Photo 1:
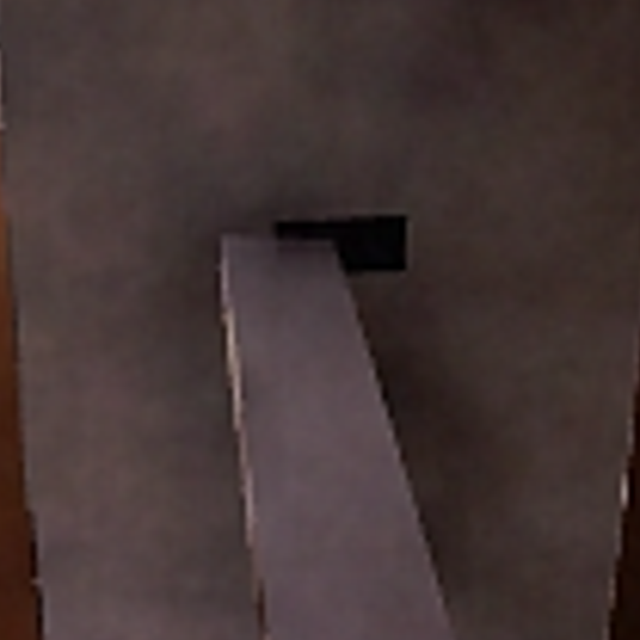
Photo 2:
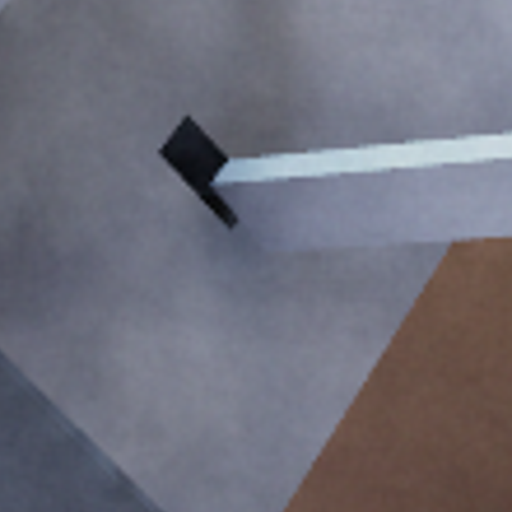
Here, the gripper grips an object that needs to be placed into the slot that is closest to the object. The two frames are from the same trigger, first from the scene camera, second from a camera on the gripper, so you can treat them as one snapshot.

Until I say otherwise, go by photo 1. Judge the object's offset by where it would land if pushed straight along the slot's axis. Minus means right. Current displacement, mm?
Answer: 3 mm

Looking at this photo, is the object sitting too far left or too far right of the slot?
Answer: It's sitting too far left.

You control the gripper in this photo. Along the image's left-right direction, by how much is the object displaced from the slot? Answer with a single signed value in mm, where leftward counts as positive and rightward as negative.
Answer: +3 mm
